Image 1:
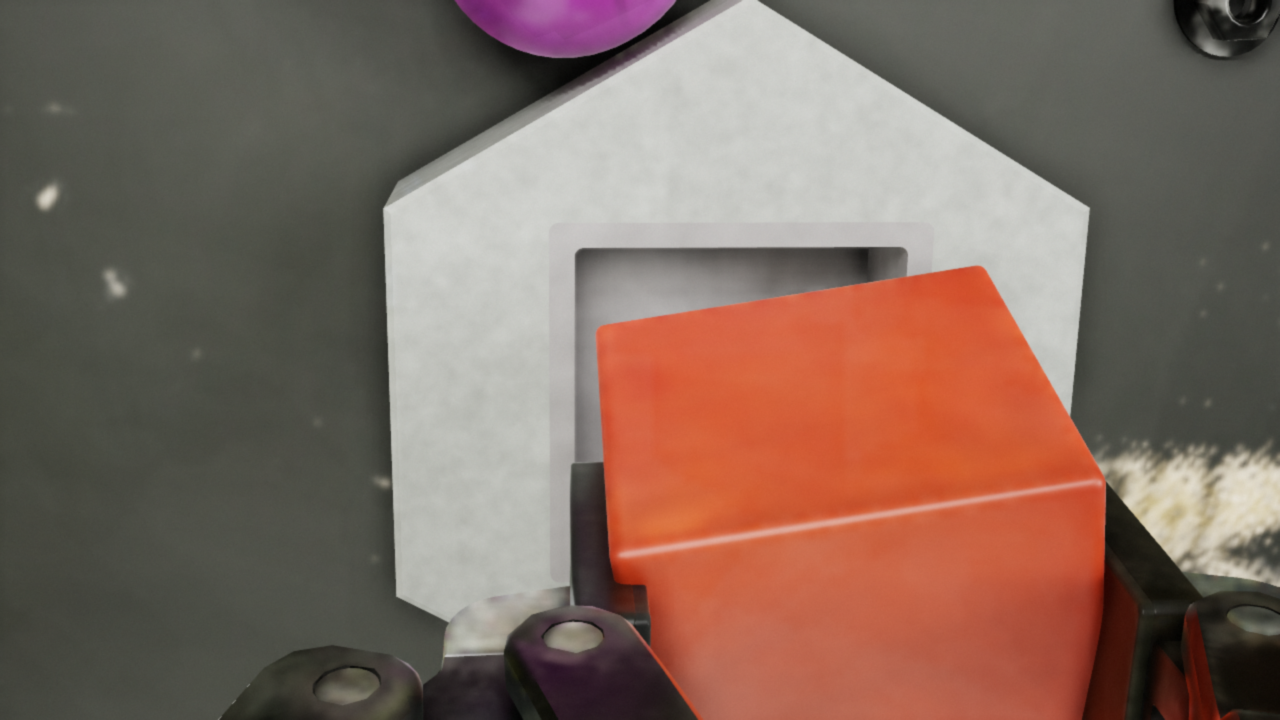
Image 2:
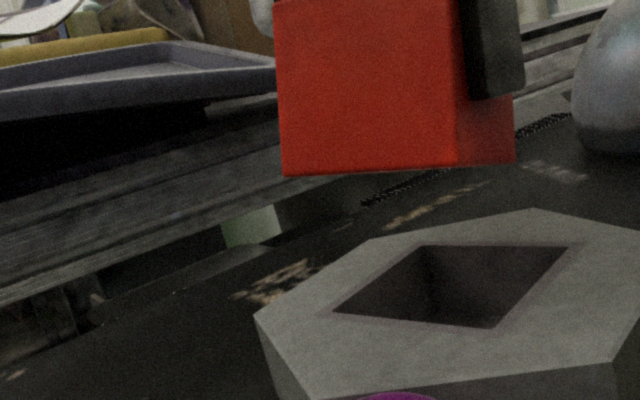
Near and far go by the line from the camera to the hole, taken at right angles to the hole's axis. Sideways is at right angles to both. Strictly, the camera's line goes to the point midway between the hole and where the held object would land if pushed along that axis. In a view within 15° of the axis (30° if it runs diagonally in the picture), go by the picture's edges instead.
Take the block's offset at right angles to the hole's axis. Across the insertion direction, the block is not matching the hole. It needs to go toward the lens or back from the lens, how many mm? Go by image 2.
Back from the lens, 1 mm.
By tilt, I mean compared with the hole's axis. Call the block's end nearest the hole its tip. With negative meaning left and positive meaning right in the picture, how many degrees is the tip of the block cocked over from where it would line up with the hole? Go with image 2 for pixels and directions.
-10°
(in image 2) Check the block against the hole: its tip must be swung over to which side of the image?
Right
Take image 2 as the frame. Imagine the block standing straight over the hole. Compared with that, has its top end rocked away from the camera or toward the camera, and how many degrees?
Away from the camera, 12 degrees.
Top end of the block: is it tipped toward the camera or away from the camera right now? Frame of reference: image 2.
away
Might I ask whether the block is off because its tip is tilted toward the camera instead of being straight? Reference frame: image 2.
Yes
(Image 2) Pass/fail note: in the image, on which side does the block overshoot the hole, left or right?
Left
